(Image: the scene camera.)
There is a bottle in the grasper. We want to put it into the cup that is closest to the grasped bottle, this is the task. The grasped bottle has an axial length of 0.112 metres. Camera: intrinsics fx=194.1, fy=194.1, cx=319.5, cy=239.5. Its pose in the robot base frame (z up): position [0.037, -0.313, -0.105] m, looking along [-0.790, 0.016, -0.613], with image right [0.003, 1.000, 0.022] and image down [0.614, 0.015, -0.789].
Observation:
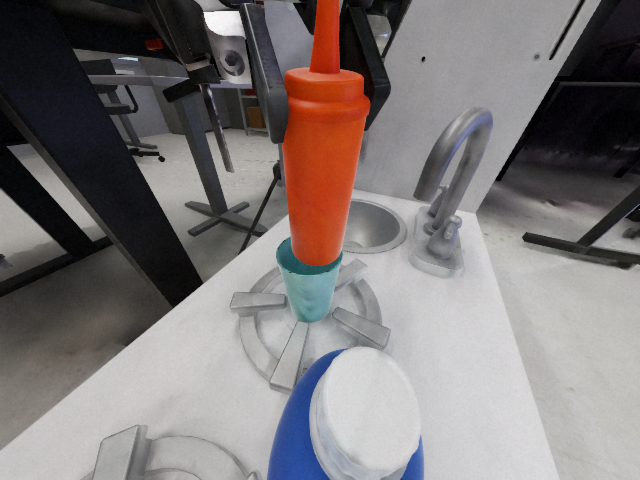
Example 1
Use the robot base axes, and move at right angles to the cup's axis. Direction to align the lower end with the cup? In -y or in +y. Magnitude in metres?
0.0052 m -y
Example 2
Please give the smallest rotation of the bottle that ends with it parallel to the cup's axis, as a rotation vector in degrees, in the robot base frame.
[1, -10, 0]
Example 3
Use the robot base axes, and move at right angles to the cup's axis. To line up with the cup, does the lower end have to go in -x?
yes
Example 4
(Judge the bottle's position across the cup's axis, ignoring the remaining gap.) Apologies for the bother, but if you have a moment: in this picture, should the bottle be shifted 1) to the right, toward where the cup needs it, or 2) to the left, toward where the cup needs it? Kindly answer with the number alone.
2
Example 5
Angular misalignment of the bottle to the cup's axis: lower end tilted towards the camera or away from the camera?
away
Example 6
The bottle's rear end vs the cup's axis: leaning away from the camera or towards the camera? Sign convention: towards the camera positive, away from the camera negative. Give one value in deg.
10
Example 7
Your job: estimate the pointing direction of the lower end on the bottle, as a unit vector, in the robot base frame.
[-0.18, -0.02, -0.98]
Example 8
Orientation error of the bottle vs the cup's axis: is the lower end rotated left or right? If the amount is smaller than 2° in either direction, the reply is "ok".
ok
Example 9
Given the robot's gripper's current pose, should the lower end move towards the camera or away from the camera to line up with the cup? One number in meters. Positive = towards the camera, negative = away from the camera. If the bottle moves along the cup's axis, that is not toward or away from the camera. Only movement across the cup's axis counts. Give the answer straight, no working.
-0.0027
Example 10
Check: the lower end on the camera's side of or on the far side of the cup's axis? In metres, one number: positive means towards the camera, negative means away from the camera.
0.0027
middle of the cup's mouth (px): (309, 251)
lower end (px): (316, 246)
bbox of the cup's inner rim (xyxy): [277, 232, 340, 275]
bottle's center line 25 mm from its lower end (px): (318, 219)
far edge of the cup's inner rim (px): (310, 232)
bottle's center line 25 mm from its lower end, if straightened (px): (317, 215)
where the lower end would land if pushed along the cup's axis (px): (316, 253)
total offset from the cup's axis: 0.0058 m
